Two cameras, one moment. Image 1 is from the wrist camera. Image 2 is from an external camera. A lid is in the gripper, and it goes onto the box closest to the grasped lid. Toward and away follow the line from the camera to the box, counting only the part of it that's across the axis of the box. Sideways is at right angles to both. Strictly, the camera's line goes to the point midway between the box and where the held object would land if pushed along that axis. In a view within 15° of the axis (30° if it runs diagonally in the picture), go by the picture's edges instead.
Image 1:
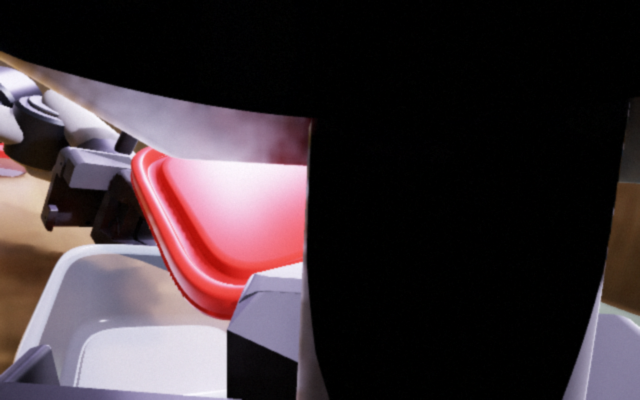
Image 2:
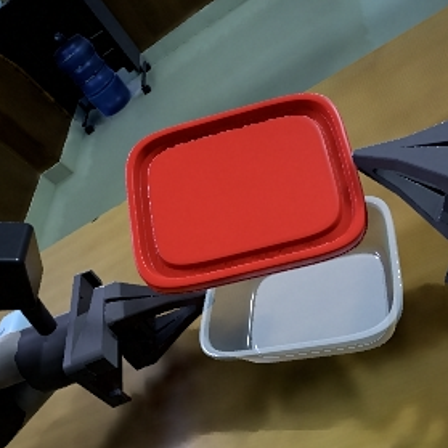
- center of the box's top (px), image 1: (186,296)
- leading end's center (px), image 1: (264,195)
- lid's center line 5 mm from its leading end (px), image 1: (264,187)
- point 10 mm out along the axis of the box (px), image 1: (190,276)
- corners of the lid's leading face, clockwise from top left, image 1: (120,159), (291,131), (448,239), (200,346)
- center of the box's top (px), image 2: (290,273)
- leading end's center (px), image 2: (240,193)
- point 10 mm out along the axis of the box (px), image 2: (284,266)
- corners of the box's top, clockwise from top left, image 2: (216,235), (388,185), (409,335), (191,363)
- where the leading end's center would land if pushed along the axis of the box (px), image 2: (276,241)
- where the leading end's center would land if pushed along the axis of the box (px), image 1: (245,285)

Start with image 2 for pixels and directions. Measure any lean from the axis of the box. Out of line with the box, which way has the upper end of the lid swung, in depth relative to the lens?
Toward the lens

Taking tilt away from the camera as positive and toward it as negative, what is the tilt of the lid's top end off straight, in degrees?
-25°

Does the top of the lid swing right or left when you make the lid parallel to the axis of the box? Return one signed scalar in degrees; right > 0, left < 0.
-5

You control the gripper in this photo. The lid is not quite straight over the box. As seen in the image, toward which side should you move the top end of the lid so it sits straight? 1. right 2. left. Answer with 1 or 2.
2

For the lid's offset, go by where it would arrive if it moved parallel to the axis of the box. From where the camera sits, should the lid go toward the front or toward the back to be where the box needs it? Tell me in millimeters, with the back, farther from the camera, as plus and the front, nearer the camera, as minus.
-36.2 mm

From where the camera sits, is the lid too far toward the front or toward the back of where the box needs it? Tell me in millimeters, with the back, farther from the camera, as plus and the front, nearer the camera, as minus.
+36.2 mm

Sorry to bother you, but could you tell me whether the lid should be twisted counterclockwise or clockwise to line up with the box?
Clockwise

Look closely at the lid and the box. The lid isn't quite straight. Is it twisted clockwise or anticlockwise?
anticlockwise
